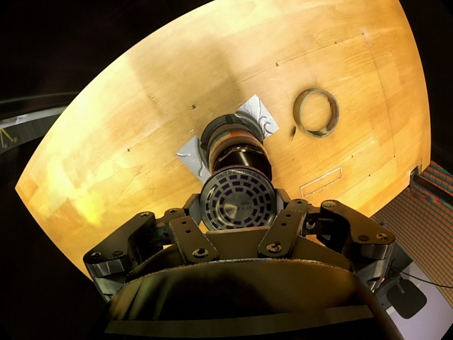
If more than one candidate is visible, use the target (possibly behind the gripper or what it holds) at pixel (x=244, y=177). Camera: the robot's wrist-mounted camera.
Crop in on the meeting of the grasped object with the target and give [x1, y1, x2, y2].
[160, 100, 330, 270]
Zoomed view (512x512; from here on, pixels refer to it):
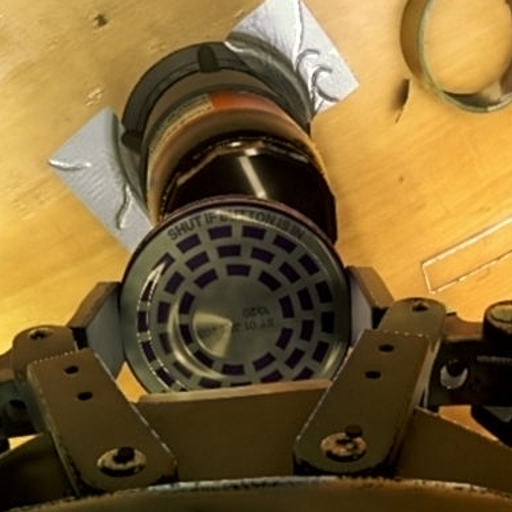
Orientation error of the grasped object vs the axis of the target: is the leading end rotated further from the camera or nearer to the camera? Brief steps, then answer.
Leading end at (235, 313)
10 mm back along its center line: (235, 324)
If it were straight, that would be at (239, 333)
The difference has a component of 8.7 px nearer to the camera
At about 3.1 px/mm, that's 8.7 / 3.1 = 2.8 mm
Its tail end leans asin(2.8 / 10) = 16° that way, so its leading end points further from the camera
Answer: Further
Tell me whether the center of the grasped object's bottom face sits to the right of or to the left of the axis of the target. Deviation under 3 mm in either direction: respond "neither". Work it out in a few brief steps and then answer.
Leading end at (235, 313), target at (252, 233)
Gap along the axis ≈ 36.2 mm
Pushed straight on, it lands at (222, 256)
Its miss has a component of 35.8 px to the left
Scale that way ≈ 2.99 px/mm
Offset = 35.8 / 2.99 = 12.0 mm
Answer: Left
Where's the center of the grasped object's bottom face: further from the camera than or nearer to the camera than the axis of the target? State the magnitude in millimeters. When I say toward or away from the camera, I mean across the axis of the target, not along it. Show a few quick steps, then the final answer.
Leading end at (235, 313), target at (252, 233)
Gap along the axis ≈ 36.2 mm
Pushed straight on, it lands at (222, 256)
Its miss has a component of 13.1 px further from the camera
Scale that way ≈ 2.68 px/mm
Offset = 13.1 / 2.68 = 4.9 mm
Answer: Further, 4.9 mm
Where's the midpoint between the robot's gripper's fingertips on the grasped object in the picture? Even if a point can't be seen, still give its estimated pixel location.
(235, 302)
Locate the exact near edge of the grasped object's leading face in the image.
(202, 200)
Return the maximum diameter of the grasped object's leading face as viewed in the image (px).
233 px
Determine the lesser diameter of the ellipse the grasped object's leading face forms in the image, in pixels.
221 px
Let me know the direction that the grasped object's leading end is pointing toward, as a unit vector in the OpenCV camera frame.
[0.05, -0.12, 0.99]
